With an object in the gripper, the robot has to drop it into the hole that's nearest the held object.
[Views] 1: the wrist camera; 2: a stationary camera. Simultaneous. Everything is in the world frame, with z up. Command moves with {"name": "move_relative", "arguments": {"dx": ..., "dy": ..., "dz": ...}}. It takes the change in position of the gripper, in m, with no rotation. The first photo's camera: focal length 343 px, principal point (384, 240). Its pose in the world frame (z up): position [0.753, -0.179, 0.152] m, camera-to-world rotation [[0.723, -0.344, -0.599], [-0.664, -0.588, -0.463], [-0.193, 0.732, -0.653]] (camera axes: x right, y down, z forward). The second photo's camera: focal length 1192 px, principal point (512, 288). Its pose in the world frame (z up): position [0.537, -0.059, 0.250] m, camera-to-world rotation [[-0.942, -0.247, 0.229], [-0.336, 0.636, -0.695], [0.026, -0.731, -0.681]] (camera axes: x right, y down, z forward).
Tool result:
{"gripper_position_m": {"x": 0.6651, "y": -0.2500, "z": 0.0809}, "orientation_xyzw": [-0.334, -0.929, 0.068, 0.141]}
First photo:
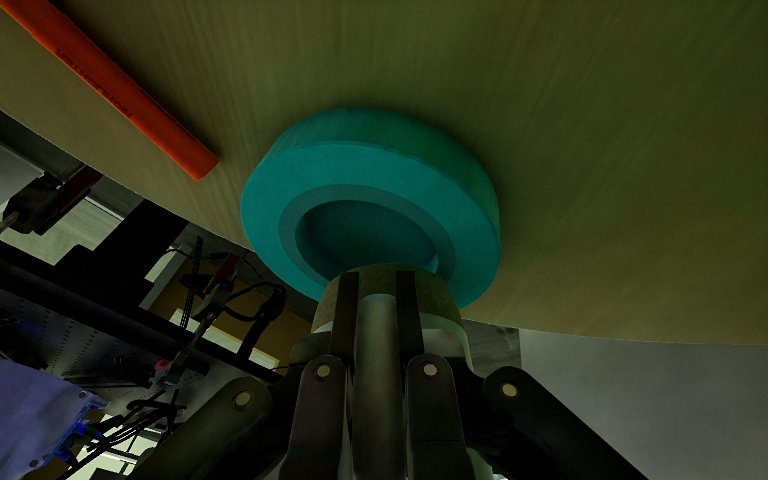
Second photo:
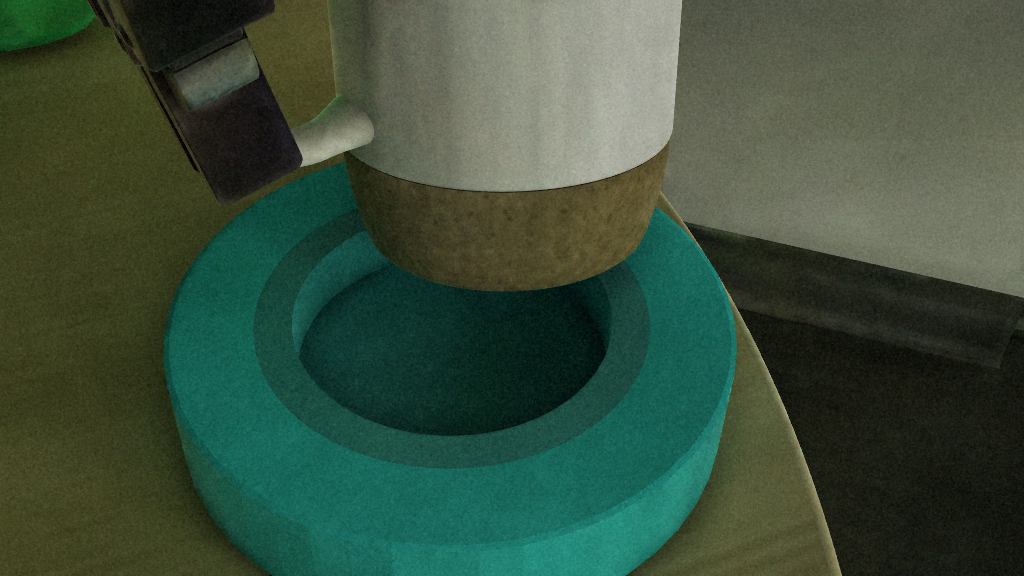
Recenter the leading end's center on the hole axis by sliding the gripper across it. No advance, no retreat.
{"name": "move_relative", "arguments": {"dx": 0.0052, "dy": 0.0272, "dz": 0.0000}}
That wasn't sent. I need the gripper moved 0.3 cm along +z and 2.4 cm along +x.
{"name": "move_relative", "arguments": {"dx": 0.0240, "dy": 0.0000, "dz": 0.0030}}
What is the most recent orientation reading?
[-0.334, -0.929, 0.068, 0.141]
